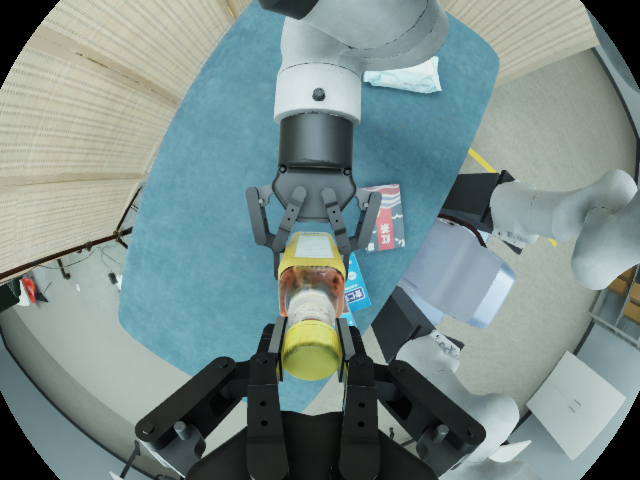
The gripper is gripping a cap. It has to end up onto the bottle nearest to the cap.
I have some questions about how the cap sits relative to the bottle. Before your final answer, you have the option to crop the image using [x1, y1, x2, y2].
[260, 300, 360, 400]
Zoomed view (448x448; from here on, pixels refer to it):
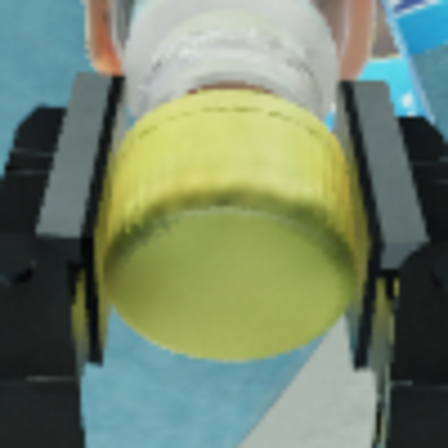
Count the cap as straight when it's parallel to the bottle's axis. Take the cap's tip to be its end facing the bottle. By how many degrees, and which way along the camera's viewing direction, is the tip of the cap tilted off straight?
8° toward the camera
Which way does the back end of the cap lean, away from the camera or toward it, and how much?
Away from the camera, 8 degrees.
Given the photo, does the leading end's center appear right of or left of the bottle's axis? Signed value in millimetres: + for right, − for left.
0.0
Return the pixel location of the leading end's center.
[230, 174]
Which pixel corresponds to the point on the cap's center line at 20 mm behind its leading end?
[230, 285]
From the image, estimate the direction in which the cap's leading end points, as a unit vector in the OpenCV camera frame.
[-0.03, -0.35, 0.94]
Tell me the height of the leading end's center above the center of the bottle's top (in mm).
6.5 mm
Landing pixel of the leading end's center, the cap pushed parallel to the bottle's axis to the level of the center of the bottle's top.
[230, 147]
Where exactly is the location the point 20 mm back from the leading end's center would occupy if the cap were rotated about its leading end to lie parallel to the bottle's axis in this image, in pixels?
[230, 268]
